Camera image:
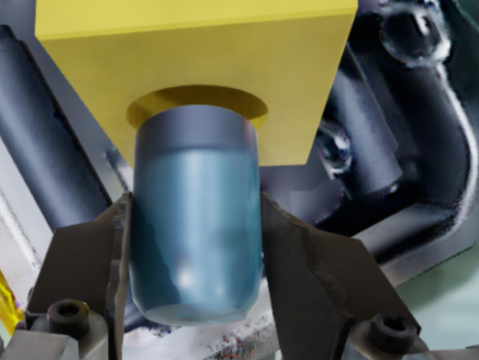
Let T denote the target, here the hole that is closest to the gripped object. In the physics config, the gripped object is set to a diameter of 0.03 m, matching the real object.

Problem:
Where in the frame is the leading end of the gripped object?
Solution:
(195, 139)
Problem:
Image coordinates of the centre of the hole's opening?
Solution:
(196, 117)
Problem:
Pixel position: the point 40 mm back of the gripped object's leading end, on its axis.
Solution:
(195, 296)
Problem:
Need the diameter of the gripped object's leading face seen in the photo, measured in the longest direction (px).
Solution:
122 px
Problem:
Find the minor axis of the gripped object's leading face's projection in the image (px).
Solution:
66 px
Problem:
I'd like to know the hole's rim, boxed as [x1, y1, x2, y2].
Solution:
[126, 84, 268, 142]
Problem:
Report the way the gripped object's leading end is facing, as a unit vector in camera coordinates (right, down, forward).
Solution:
[0.03, -0.95, 0.32]
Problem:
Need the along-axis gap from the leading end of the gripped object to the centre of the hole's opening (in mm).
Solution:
6 mm
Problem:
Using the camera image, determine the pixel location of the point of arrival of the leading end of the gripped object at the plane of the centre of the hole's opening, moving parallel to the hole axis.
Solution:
(195, 117)
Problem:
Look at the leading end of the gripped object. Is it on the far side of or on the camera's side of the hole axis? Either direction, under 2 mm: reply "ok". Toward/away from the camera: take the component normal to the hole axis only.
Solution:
ok
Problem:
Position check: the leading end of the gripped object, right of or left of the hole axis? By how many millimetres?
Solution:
0 mm
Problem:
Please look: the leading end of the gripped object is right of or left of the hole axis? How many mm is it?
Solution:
0 mm
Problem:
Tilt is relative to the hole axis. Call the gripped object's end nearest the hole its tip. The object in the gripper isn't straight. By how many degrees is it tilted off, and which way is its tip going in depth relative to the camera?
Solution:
11°, tip away from the camera
